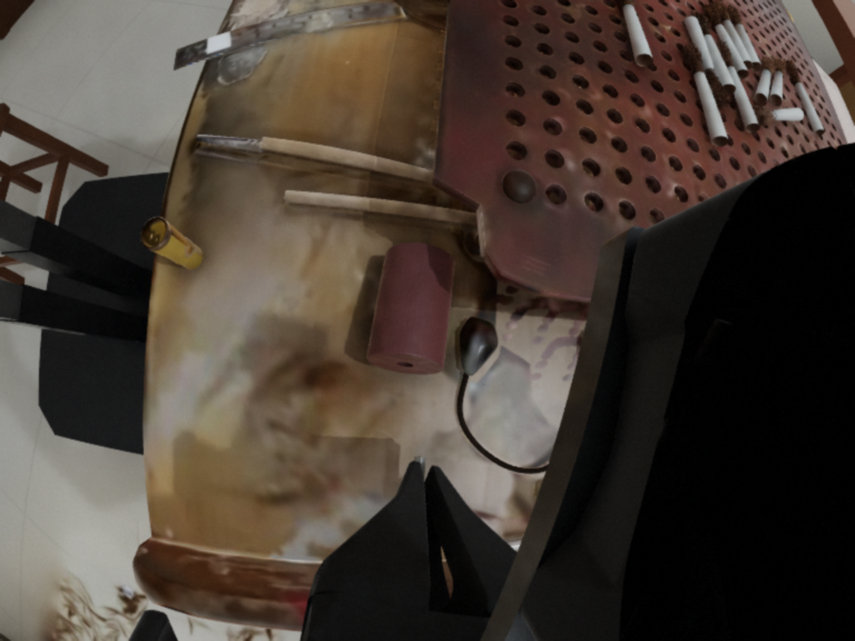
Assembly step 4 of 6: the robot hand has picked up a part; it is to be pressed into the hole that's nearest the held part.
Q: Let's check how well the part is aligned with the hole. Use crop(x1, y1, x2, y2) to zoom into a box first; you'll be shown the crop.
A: crop(350, 320, 510, 480)
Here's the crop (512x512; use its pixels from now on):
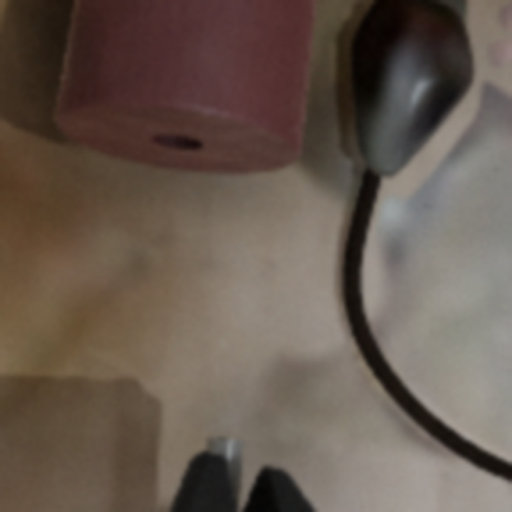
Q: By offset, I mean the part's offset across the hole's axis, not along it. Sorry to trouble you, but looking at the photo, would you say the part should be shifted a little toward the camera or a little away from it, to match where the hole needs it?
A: toward
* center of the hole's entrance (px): (176, 142)
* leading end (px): (225, 438)
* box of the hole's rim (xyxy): [150, 134, 203, 149]
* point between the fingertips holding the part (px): (227, 501)
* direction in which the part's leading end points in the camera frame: [0.09, -0.95, 0.31]
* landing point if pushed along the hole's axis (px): (258, 168)
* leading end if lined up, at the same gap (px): (138, 425)
